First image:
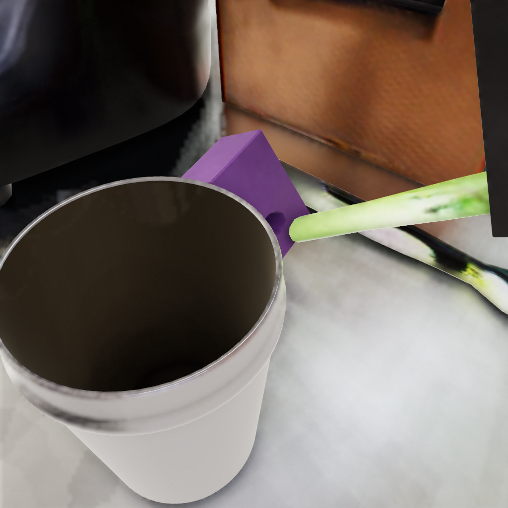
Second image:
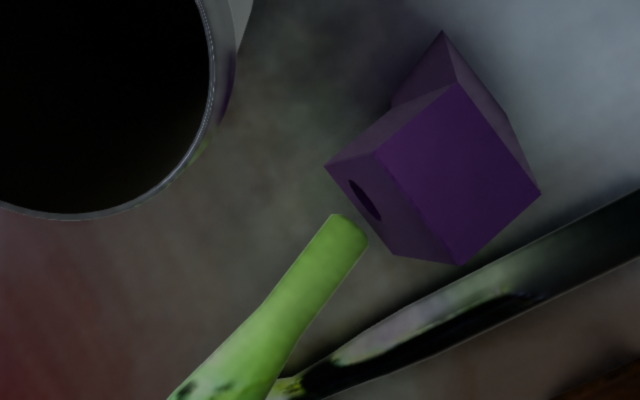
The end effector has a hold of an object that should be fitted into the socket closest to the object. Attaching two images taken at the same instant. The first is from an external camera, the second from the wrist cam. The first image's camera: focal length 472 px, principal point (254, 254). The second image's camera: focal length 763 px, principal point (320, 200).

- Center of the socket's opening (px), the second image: (365, 200)
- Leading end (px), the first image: (294, 230)

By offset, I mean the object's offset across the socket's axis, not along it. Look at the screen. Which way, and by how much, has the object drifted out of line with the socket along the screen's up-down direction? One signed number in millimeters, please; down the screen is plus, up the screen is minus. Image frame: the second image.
+2.5 mm

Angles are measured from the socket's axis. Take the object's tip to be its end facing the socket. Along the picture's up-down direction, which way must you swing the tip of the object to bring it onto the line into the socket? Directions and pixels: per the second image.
Downward
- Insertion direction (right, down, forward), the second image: [0.75, -0.63, 0.19]
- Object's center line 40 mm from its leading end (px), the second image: (247, 365)
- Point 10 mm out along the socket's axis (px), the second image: (331, 229)

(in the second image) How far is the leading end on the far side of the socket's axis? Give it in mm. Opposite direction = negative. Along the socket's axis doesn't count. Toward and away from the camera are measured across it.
6.3

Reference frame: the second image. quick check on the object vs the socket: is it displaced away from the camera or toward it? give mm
away from the camera, 6.3 mm
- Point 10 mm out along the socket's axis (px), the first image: (294, 225)
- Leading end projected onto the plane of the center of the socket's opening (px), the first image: (286, 230)
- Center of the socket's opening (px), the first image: (273, 224)
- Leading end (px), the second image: (355, 223)
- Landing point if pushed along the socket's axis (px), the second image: (367, 213)

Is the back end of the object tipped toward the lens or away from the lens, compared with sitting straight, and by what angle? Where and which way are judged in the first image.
Away from the lens, 6.0°
